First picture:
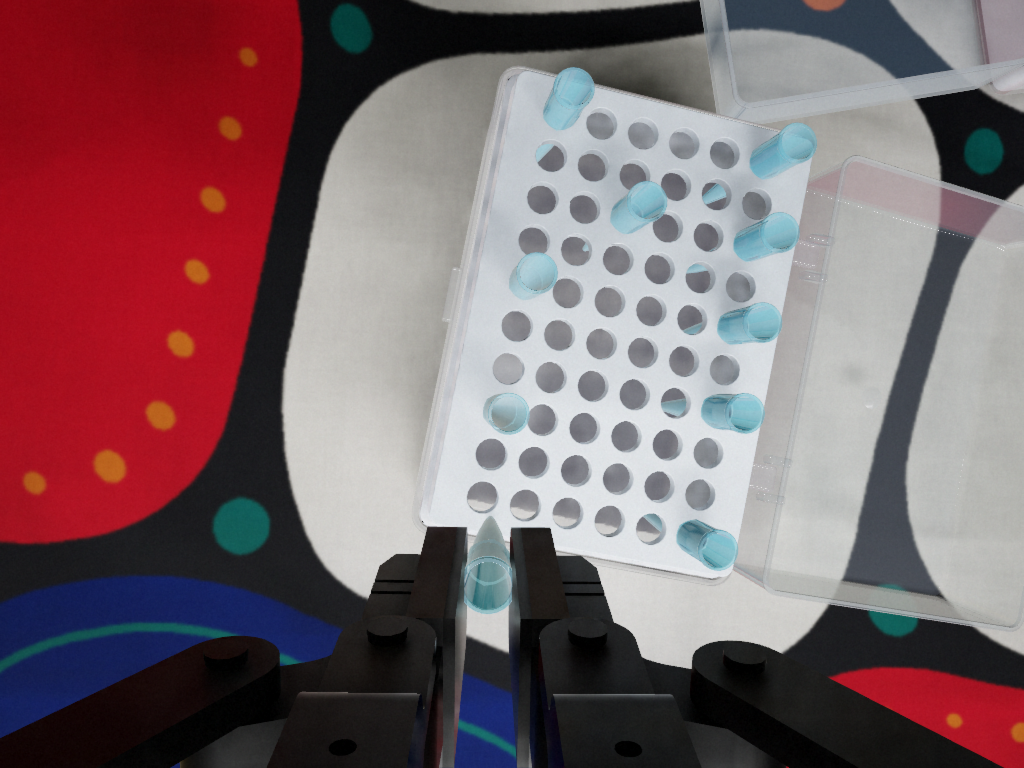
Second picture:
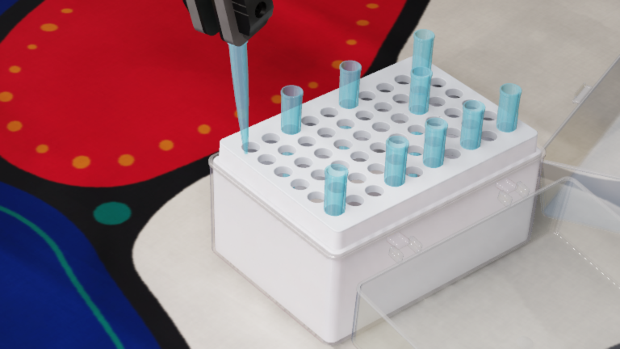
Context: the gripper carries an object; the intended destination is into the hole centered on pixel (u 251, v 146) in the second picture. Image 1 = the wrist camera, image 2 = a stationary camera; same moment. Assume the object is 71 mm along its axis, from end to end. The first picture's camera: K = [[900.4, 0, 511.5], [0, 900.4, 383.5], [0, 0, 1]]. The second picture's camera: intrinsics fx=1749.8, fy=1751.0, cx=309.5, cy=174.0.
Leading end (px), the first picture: [490, 518]
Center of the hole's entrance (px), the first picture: [482, 497]
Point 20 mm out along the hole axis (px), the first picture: [490, 508]
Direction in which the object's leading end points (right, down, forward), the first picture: [-0.02, 0.00, 1.00]
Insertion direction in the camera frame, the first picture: [-0.12, 0.00, 0.99]
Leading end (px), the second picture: [246, 153]
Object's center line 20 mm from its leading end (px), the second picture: [242, 111]
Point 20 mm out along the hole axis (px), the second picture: [251, 106]
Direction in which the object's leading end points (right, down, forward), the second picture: [0.04, 0.84, 0.54]
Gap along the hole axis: 0 mm
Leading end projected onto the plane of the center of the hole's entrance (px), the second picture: [246, 154]
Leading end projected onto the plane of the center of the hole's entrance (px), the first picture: [490, 518]

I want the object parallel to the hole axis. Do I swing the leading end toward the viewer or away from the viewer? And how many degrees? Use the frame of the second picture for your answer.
4° away

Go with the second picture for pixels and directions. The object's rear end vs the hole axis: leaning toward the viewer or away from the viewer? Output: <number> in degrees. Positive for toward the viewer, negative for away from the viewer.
-4

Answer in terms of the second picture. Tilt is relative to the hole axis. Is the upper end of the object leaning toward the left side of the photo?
Yes

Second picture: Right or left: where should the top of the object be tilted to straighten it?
right

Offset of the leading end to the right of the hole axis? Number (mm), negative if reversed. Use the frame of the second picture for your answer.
-2

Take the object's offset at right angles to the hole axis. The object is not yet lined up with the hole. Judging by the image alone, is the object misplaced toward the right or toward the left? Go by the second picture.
Toward the left

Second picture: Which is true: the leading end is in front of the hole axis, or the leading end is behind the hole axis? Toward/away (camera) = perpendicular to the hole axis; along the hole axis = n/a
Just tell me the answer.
In front

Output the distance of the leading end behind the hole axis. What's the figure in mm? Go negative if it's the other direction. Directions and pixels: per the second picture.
-5
